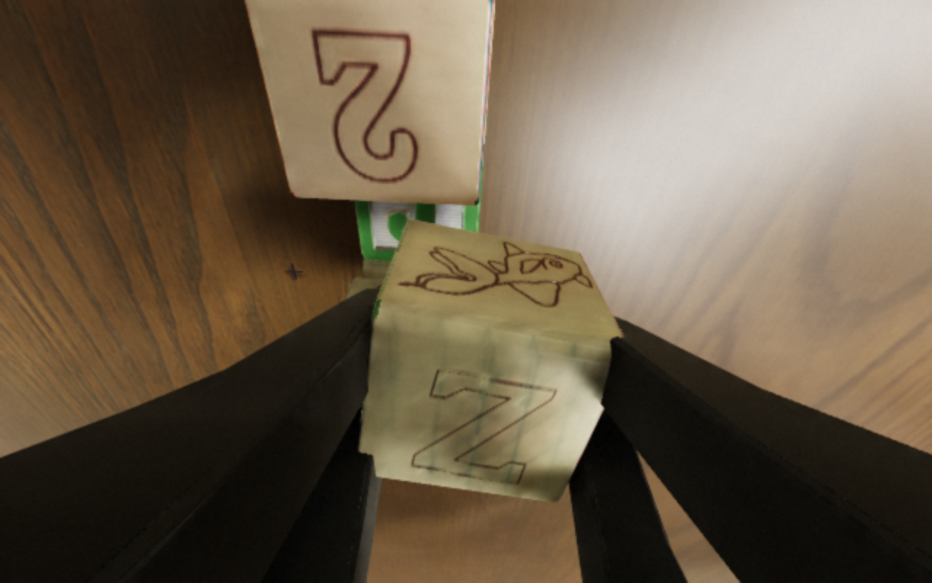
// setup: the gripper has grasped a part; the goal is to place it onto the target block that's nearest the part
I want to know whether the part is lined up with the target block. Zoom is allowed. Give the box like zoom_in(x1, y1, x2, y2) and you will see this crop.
zoom_in(190, 0, 750, 560)
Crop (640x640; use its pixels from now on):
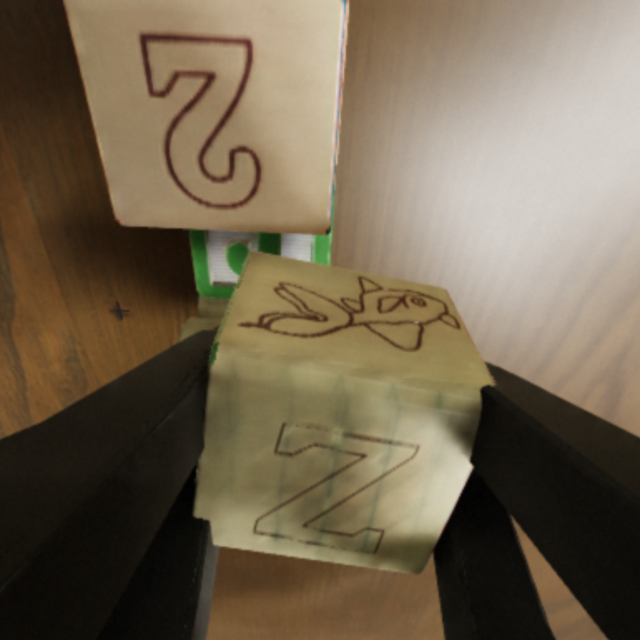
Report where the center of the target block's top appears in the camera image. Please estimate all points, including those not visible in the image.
(260, 244)
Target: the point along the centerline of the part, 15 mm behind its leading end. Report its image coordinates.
(329, 403)
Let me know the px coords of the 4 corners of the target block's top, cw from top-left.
(178, 169), (337, 178), (327, 305), (196, 298)
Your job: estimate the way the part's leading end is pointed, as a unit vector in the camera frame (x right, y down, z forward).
[0.02, -0.49, 0.87]
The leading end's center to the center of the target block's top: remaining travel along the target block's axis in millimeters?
30.6 mm
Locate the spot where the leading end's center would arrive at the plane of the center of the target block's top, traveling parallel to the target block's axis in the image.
(329, 254)
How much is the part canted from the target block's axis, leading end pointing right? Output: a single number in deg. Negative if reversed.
1
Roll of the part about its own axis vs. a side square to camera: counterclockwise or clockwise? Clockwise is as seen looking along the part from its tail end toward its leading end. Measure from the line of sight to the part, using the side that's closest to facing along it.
Clockwise
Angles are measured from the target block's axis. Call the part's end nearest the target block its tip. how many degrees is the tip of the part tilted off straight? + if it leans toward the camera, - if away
-10°
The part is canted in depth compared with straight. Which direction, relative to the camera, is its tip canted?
Away from the camera
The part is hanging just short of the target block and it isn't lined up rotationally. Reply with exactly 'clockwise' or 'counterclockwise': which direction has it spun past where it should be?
clockwise
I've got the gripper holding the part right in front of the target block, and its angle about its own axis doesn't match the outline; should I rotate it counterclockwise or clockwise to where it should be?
Rotate it 9° counterclockwise.
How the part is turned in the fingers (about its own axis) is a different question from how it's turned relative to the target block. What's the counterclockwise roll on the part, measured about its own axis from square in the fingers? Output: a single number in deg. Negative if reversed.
-9
